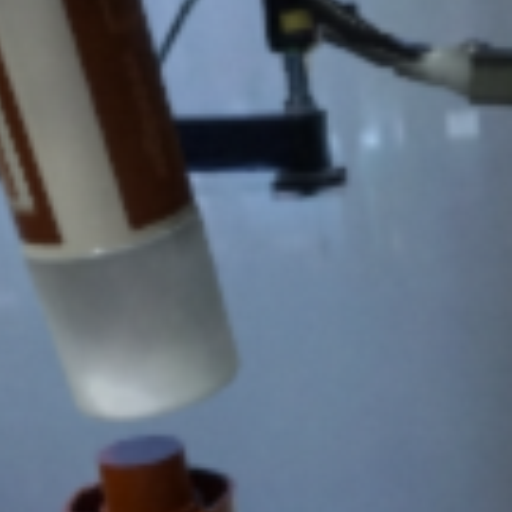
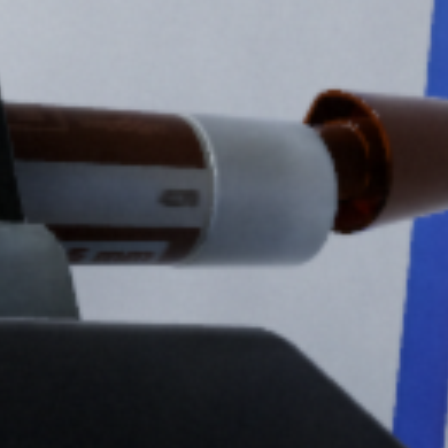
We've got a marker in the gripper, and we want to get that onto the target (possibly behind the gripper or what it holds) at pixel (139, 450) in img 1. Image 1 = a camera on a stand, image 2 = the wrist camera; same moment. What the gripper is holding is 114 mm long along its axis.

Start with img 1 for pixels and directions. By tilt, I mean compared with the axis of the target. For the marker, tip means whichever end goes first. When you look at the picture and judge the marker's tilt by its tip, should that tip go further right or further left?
The tip should go further left.
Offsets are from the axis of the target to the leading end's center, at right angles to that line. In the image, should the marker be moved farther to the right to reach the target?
No
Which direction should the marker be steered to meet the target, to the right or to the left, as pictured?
It should be steered to the left.
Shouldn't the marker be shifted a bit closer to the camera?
Yes
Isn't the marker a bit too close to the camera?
No
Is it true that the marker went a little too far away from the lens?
Yes
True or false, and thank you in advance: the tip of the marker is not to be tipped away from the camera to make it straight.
True
